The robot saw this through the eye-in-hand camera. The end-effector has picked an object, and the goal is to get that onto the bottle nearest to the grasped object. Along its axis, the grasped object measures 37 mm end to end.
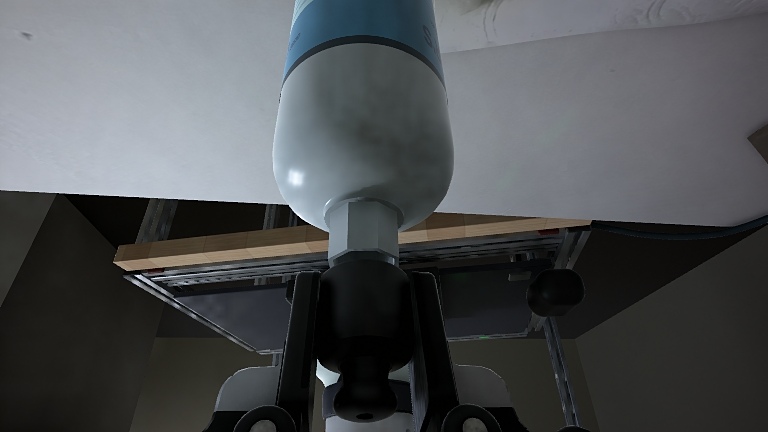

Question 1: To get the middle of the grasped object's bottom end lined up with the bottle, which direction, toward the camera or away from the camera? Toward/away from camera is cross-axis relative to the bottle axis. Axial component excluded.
toward
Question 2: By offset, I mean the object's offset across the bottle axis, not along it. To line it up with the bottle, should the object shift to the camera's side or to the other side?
the camera's side
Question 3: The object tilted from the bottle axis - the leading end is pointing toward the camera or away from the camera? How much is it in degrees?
11° away
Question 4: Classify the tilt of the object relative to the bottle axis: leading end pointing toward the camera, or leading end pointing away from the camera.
away
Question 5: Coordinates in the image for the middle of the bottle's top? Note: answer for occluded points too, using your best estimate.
(364, 264)
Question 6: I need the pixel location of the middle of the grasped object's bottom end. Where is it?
(364, 285)
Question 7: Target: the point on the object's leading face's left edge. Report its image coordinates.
(317, 286)
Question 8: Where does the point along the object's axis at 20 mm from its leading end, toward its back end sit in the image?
(364, 349)
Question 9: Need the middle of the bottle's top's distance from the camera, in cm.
12.5 cm
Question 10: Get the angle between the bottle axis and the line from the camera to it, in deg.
64
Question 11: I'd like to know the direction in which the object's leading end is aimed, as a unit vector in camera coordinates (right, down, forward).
[-0.04, -0.73, 0.68]
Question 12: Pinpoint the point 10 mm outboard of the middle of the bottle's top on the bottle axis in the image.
(364, 296)
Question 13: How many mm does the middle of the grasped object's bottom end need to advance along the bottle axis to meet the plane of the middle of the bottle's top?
6.1 mm
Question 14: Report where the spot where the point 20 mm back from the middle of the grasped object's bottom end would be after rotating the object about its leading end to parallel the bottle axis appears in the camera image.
(364, 354)
